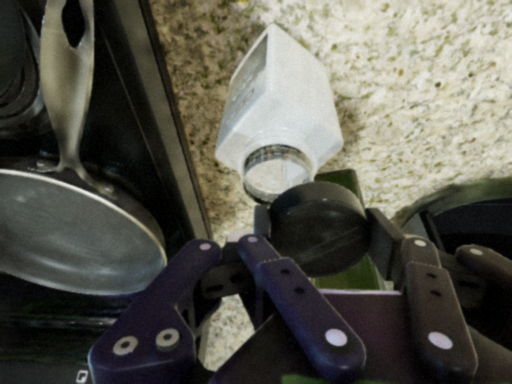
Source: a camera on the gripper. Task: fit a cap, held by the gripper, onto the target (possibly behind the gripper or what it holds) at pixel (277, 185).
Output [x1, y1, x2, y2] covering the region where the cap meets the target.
[160, 70, 410, 320]
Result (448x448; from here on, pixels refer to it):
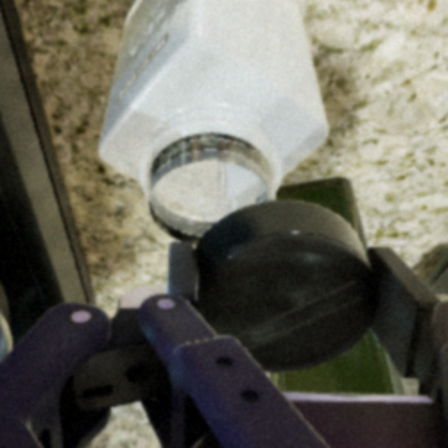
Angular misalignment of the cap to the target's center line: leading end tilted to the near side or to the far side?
far side
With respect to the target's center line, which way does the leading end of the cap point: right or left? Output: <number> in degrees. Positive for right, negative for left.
-3
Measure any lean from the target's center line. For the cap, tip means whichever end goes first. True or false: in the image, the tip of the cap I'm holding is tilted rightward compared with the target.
False
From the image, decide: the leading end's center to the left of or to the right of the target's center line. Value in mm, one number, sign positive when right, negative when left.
21.2
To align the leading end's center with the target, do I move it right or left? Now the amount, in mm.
left, 21.2 mm
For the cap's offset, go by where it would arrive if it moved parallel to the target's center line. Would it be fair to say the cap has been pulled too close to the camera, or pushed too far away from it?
pulled
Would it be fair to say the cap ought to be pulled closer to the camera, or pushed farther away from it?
pushed
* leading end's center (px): [275, 269]
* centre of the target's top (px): [209, 207]
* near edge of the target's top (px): [204, 157]
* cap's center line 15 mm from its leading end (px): [281, 303]
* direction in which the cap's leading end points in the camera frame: [0.03, -0.58, 0.81]
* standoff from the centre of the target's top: 34.5 mm
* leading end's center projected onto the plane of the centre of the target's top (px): [267, 193]
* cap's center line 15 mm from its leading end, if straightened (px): [279, 309]
